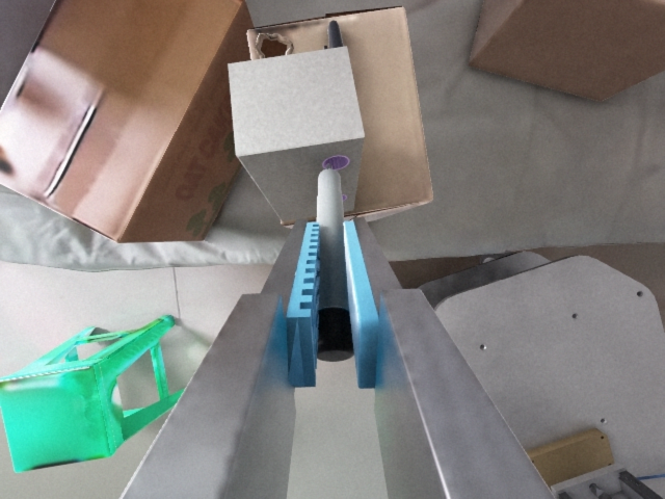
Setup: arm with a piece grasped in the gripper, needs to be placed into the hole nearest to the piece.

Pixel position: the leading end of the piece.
(329, 165)
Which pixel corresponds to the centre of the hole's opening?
(335, 163)
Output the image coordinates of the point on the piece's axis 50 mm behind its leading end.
(331, 256)
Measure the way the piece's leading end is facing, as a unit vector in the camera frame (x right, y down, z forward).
[-0.02, -0.77, 0.64]
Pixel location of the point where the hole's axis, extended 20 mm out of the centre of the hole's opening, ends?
(343, 206)
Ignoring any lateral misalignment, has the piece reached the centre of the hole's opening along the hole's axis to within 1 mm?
Yes
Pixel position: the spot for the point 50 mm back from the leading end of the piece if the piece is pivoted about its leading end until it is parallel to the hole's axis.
(347, 280)
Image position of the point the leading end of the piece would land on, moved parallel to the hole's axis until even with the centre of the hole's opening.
(329, 164)
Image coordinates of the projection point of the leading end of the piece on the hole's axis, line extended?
(336, 163)
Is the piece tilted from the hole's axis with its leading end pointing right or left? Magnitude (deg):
Right, 4.0 degrees
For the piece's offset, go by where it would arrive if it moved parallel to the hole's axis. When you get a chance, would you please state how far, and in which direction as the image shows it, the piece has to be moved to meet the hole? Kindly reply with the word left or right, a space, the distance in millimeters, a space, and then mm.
right 3.0 mm
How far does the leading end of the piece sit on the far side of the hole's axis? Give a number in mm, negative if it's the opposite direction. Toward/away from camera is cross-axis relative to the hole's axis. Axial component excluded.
0.1
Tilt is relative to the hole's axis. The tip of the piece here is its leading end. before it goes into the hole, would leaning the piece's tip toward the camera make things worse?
no
